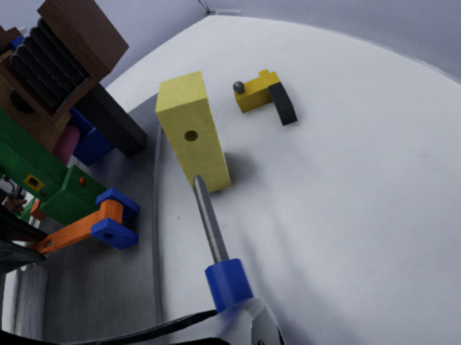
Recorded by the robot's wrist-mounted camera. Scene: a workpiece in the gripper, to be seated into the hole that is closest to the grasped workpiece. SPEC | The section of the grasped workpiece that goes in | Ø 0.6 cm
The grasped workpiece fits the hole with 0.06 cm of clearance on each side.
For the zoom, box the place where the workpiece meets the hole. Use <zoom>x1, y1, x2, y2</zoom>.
<zoom>140, 110, 270, 240</zoom>
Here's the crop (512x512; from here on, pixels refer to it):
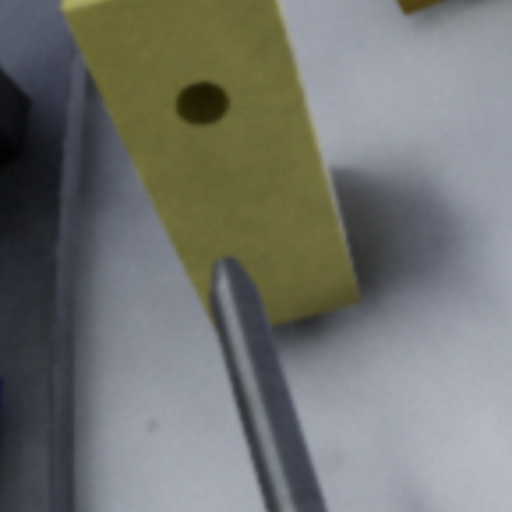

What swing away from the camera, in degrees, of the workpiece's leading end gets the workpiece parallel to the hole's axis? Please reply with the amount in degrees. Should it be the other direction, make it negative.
6.7

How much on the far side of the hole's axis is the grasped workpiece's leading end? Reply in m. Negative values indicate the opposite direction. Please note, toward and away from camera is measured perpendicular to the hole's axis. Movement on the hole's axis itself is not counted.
0.006

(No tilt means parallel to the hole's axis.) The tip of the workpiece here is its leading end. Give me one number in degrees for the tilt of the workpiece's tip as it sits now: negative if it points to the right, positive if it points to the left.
+7.2°

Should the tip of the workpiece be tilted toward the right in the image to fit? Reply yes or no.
yes

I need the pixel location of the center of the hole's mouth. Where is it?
[202, 104]

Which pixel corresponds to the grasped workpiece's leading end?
[224, 262]

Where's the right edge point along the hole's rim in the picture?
[229, 101]

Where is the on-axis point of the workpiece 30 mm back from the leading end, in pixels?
[291, 491]

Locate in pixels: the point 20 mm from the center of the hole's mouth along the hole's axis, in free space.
[212, 207]

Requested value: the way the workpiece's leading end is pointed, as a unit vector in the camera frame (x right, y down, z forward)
[-0.30, -0.78, 0.55]

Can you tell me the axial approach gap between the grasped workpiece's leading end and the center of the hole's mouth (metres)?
0.023 m

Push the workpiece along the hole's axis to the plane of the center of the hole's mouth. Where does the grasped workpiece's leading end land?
[211, 138]
